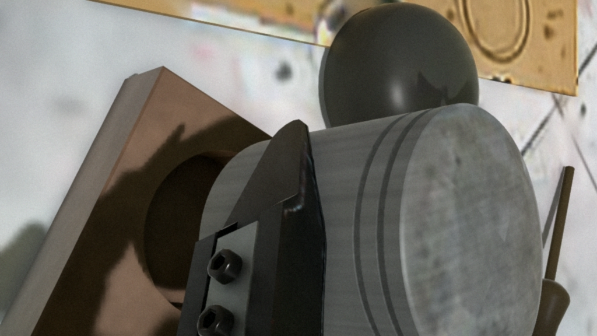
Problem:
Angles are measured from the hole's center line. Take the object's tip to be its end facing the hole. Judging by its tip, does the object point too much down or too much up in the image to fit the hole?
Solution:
down
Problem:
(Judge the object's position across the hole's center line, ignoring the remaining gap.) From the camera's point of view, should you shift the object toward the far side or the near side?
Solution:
The far side
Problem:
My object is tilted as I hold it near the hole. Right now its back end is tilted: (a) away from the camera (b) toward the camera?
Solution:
a
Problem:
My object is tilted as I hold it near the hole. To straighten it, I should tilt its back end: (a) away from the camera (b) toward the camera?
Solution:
b
